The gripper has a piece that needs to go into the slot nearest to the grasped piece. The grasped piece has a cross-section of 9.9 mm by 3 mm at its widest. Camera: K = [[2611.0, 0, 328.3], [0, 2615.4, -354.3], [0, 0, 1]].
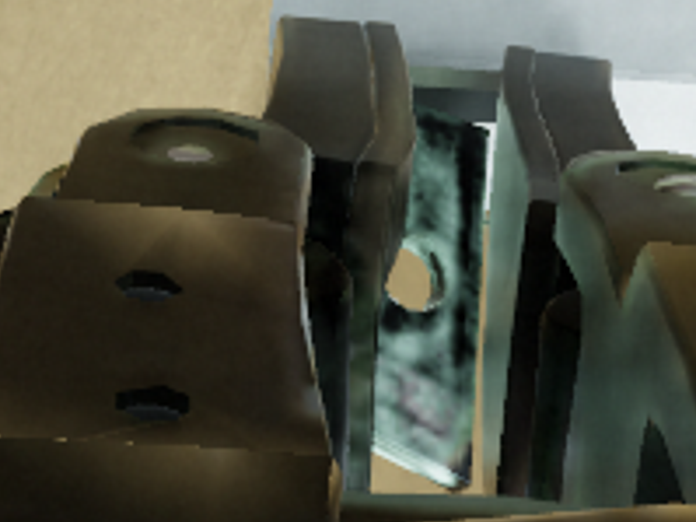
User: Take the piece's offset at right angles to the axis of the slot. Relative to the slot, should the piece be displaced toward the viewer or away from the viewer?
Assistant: Away from the viewer
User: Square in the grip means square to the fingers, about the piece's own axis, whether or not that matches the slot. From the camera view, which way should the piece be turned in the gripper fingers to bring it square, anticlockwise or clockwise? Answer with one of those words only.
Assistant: anticlockwise
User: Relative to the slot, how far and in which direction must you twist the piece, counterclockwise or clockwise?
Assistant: Twist it 21.0° counterclockwise.
